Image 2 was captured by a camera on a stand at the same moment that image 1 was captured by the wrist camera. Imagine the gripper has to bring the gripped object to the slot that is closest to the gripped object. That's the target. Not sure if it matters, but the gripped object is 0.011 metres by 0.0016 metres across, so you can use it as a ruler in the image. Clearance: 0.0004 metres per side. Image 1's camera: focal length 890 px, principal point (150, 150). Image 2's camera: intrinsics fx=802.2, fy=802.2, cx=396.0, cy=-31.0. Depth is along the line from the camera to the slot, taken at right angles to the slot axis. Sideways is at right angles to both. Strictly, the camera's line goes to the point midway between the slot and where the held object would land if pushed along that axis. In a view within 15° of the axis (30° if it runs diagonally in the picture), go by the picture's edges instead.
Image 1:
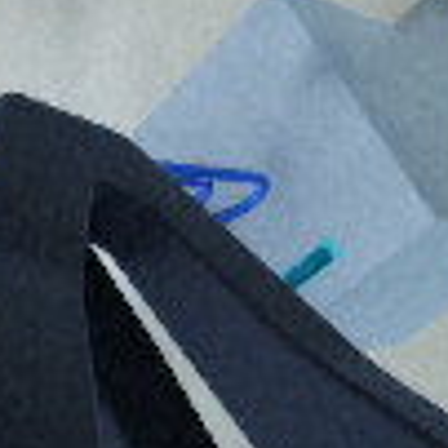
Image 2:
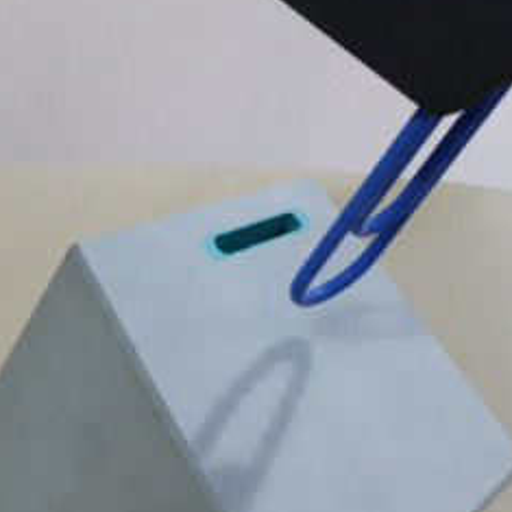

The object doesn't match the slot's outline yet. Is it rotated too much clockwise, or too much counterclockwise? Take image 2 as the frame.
It's rotated too much clockwise.
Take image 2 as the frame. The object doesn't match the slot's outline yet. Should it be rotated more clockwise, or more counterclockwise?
It should be rotated more counterclockwise.
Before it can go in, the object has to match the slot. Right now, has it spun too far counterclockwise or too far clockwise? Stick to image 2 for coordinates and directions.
clockwise
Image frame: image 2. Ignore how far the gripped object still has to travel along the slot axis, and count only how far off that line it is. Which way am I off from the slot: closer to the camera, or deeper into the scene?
Closer to the camera.
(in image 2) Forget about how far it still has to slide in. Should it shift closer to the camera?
No
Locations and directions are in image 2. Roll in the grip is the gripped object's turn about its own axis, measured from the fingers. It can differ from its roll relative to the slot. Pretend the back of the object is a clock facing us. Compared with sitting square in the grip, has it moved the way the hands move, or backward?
It has moved the way the hands move, 11.7°.
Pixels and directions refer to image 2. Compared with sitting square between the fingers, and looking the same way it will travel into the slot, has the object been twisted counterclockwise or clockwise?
clockwise
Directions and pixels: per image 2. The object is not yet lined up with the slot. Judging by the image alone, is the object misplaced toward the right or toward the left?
Toward the right
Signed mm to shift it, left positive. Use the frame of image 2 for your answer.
8.3 mm
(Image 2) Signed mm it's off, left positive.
-8.3 mm
